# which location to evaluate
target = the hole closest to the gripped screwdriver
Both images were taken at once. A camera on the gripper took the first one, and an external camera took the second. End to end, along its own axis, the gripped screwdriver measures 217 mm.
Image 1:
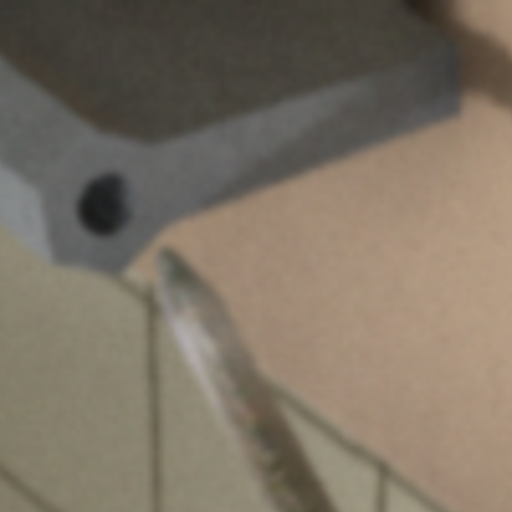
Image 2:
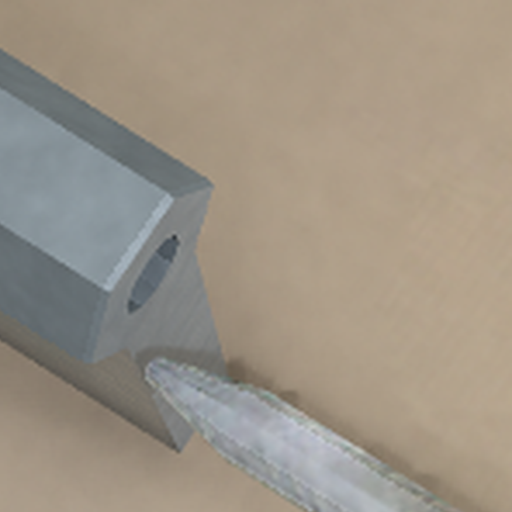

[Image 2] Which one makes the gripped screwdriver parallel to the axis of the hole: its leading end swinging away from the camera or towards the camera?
Towards
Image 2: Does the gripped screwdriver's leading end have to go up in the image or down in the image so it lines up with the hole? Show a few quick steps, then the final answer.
Leading end at (154, 369), hole at (152, 274)
Gap along the axis ≈ 3.0 mm
Pushed straight in, it lands at (118, 346)
Its miss has a component of 79.0 px down in the image
Scale that way ≈ 14.59 px/mm
Offset = 79.0 / 14.59 = 5.4 mm
=> Up
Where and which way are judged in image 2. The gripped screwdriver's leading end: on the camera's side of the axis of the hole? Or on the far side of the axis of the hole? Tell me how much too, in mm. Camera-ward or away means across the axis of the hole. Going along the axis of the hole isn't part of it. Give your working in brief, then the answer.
Image 2: leading end at (154, 369), hole at (152, 274)
Image 1: leading end at (165, 256), hole at (107, 205)
Let g be the gap along the axis, d the offset away from image 2's camera, and s the offset downward in image 2
s ≈ 5.4 mm
In image 2 it looks 3.5 mm out along the axis: 0.97 g + 0.24 d = 3.5
In image 1 it looks 0.4 mm across the axis (down is positive): -0.88 d + 0.47 s = 0.4
Solving: g = 3.0 mm, d = 2.4 mm
=> Far side, 2.4 mm
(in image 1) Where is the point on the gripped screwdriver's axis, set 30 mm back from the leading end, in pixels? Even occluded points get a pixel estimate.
(274, 459)
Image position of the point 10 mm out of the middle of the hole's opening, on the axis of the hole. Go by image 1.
(175, 257)
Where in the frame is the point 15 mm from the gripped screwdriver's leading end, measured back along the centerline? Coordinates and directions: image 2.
(318, 471)
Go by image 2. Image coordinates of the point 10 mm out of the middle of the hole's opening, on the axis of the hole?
(276, 352)
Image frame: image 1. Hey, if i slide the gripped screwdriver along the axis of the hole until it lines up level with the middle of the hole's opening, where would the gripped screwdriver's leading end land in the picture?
(146, 240)
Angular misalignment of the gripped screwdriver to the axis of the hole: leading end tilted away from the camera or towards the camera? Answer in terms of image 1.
Away
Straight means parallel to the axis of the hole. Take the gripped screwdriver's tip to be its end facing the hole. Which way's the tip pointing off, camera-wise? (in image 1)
Away from the camera.
